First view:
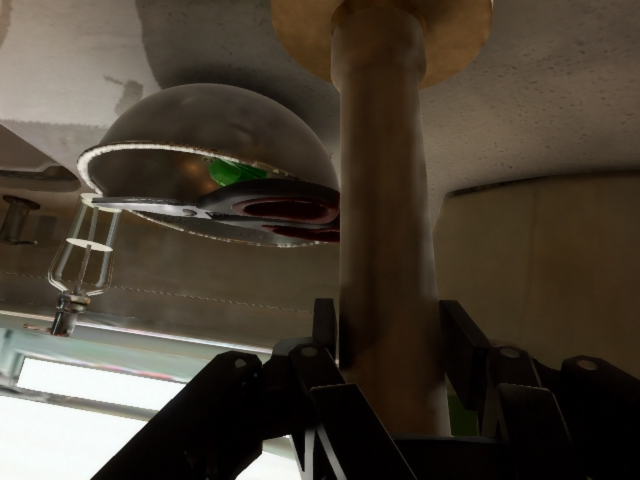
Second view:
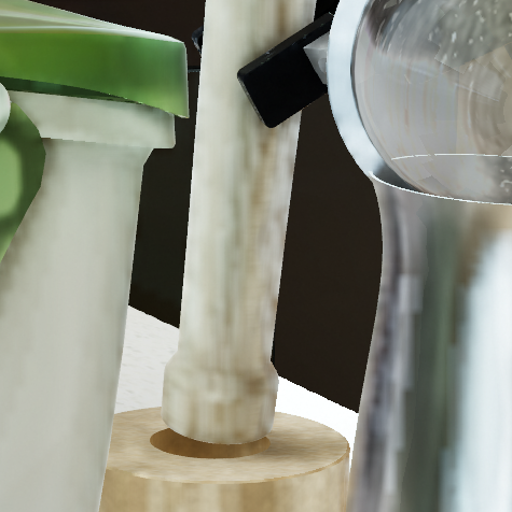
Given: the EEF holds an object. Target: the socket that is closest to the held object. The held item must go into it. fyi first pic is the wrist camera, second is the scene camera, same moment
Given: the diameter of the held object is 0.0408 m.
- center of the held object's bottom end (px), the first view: [376, 39]
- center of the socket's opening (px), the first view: [377, 30]
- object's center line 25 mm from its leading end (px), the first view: [378, 87]
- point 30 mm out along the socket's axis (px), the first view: [369, 87]
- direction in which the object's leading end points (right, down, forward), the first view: [0.00, -0.95, 0.30]
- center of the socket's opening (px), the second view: [210, 441]
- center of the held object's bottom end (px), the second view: [216, 423]
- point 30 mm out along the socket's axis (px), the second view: [211, 357]
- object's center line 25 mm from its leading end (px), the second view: [223, 356]
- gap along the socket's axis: 6.5 mm
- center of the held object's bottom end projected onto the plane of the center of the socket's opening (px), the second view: [216, 441]
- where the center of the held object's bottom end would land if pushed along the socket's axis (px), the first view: [378, 26]
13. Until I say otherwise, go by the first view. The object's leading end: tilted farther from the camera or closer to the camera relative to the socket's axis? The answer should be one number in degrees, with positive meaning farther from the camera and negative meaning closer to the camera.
1.2
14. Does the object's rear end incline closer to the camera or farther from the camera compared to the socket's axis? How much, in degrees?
1.2° closer
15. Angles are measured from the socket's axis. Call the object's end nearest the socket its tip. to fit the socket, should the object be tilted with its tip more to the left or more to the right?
right
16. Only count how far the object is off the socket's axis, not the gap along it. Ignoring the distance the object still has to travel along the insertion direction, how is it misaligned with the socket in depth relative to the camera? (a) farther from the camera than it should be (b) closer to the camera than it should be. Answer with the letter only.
b
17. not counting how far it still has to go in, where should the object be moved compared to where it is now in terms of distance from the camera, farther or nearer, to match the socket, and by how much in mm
farther, 2.2 mm
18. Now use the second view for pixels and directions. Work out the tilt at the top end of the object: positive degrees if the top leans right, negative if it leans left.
+4.3°
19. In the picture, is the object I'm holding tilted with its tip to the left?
Yes
